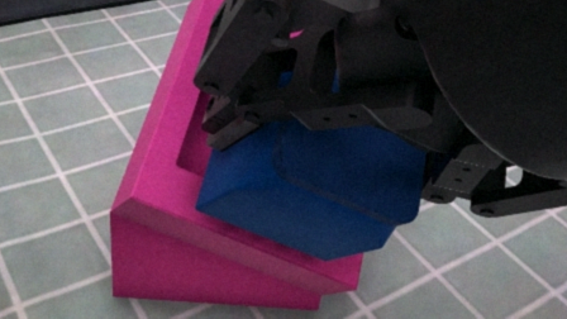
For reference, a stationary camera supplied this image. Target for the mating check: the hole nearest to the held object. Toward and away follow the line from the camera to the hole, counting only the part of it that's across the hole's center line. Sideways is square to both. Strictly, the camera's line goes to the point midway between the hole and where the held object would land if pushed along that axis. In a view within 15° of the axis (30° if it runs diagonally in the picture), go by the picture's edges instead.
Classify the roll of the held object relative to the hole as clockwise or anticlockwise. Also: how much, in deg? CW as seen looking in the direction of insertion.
Anticlockwise, 1°

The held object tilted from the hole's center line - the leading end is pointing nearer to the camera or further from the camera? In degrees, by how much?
Nearer, 1°
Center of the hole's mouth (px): [265, 126]
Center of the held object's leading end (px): [279, 166]
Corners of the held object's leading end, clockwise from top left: [233, 74], [352, 130], [327, 262], [193, 209]
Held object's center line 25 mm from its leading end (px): [310, 151]
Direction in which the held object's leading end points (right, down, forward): [-0.45, 0.33, 0.83]
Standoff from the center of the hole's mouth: 5.5 mm
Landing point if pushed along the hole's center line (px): [273, 169]
